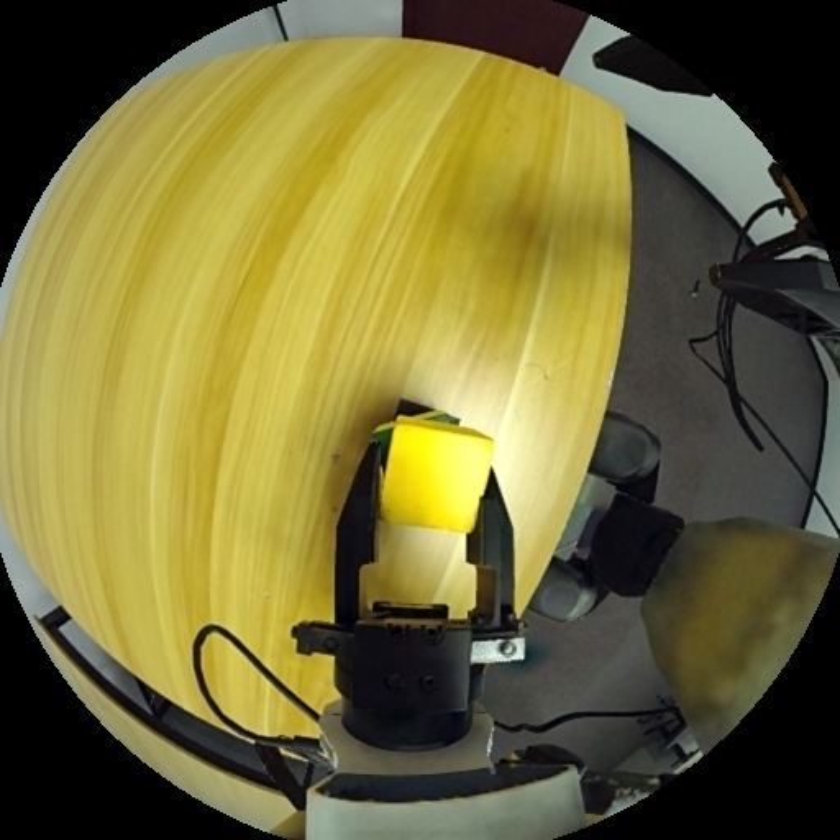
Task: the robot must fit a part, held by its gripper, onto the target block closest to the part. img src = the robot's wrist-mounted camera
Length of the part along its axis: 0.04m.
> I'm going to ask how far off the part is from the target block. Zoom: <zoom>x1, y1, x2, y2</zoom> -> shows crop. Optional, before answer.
<zoom>340, 360, 540, 560</zoom>
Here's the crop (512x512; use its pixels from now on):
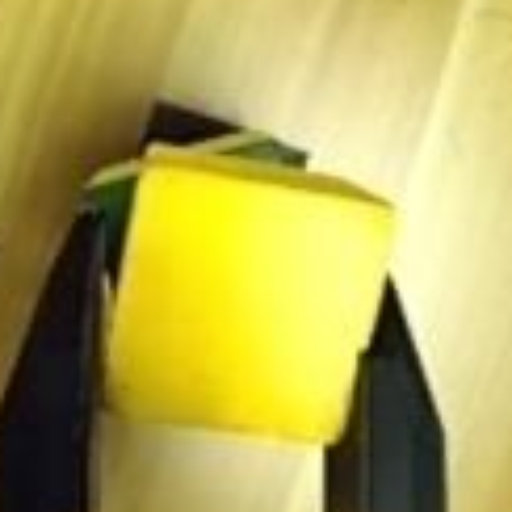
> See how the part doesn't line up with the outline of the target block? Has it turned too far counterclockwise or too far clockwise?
clockwise
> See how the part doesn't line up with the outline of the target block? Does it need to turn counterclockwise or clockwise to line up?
counterclockwise
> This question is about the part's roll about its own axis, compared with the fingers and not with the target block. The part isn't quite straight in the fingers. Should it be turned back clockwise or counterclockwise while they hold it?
It should be turned back counterclockwise, 7 degrees.
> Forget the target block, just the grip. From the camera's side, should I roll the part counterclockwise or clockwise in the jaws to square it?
counterclockwise
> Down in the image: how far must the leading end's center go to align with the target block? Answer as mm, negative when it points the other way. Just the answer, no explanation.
1
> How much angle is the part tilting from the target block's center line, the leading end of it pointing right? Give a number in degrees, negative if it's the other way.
0
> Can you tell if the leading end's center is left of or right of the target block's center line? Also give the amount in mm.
4 mm right
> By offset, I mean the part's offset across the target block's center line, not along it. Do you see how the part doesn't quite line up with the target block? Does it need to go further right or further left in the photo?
It needs to go further left.
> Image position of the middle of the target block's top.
(206,260)
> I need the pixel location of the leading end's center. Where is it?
(228,257)
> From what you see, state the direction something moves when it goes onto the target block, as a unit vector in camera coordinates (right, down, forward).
[-0.04, -0.06, 1.00]
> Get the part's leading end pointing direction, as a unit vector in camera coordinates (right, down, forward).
[-0.04, -0.07, 1.00]
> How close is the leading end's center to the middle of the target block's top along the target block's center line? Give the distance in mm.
Hard to tell from nearly end-on: roughly 0 to 13 mm. A side view would help.
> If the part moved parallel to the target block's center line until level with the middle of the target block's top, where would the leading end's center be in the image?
(228,256)
